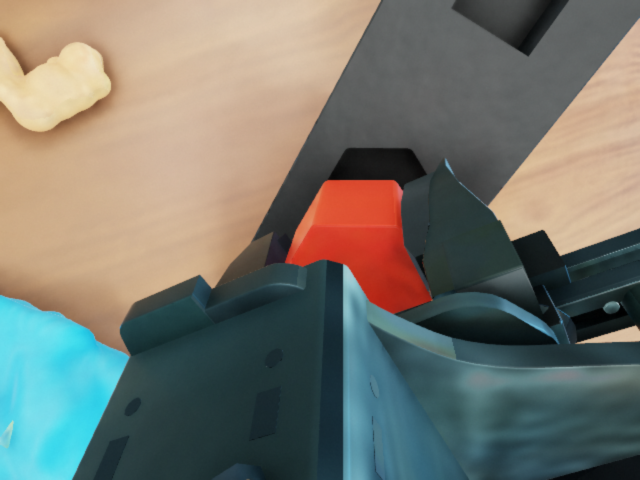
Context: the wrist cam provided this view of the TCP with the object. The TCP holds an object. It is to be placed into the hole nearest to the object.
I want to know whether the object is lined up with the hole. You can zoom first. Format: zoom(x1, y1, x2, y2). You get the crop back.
zoom(250, 80, 520, 350)
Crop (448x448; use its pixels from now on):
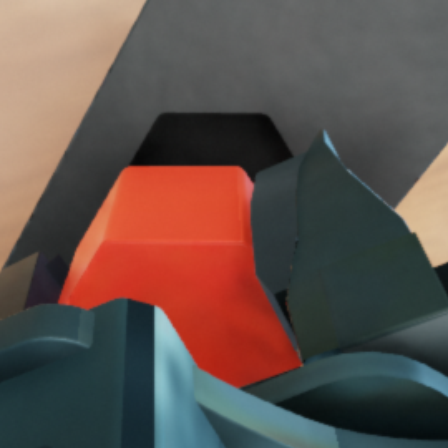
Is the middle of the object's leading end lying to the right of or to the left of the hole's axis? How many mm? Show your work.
Leading end at [184, 254], hole at [213, 198]
Gap along the axis ≈ 17.2 mm
Pushed straight in, it lands at [194, 212]
Its miss has a component of 16.3 px left
Scale that way ≈ 5.69 px/mm
Offset = 16.3 / 5.69 = 2.9 mm
=> Left, 2.9 mm
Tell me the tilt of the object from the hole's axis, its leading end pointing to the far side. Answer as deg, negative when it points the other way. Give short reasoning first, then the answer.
Leading end at [184, 254]
20 mm back along its center line: [179, 319]
If it were straight, that would be at [170, 317]
The difference has a component of 0.1 px to the far side
At about 6.27 px/mm, that's 0.1 / 6.27 = 0.0 mm
Its rear end leans asin(0.0 / 20) = 0° that way
=> 0
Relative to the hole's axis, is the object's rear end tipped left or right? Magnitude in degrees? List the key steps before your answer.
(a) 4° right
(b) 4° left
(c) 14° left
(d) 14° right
Leading end at [184, 254]
20 mm back along its center line: [179, 319]
If it were straight, that would be at [170, 317]
The difference has a component of 9.4 px right
At about 7.31 px/mm, that's 9.4 / 7.31 = 1.3 mm
Its rear end leans asin(1.3 / 20) = 4° that way, so its leading end points left
=> a
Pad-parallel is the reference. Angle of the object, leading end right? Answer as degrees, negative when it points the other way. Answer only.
0
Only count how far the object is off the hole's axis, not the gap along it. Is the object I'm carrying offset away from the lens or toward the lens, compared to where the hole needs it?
It's offset away from the lens.
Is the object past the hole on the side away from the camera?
Yes
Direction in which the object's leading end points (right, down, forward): [0.11, -0.46, 0.88]
